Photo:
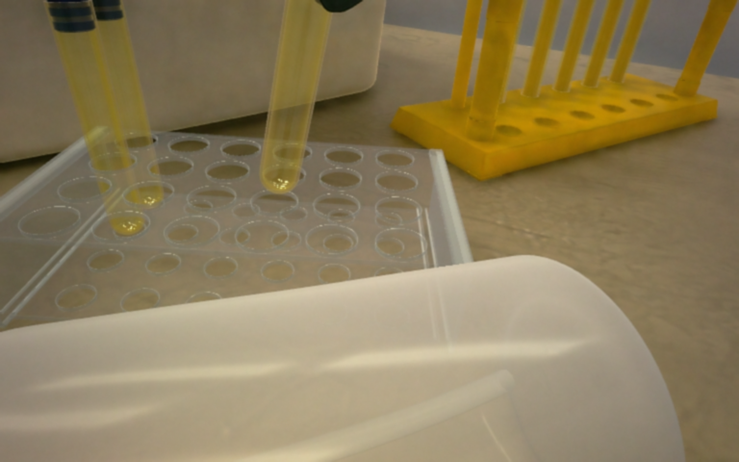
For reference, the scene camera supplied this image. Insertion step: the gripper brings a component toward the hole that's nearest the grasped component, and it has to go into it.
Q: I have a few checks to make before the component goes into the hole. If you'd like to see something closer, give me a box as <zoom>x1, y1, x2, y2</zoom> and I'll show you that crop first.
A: <zoom>140, 40, 360, 260</zoom>
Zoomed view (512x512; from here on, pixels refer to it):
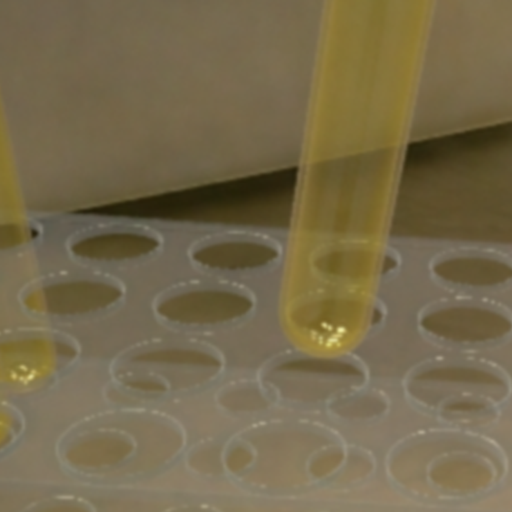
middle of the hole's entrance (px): x=313, y=373
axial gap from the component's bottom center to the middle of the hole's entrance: 3 mm
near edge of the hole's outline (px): x=314, y=401
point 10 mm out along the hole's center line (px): x=310, y=303
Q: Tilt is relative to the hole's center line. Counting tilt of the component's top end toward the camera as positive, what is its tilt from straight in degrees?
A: -3°
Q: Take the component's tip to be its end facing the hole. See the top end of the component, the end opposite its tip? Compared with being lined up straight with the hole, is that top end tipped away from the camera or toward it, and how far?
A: Away from the camera, 3 degrees.
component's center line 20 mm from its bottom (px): x=344, y=202
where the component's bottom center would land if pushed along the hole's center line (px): x=319, y=373
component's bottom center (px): x=318, y=353
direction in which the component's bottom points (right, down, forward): [-0.25, 0.85, 0.46]
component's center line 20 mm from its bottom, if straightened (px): x=311, y=202
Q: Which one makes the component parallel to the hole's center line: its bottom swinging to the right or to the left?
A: right
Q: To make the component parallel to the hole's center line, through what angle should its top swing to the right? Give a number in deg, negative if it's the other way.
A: -11
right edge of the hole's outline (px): x=367, y=372
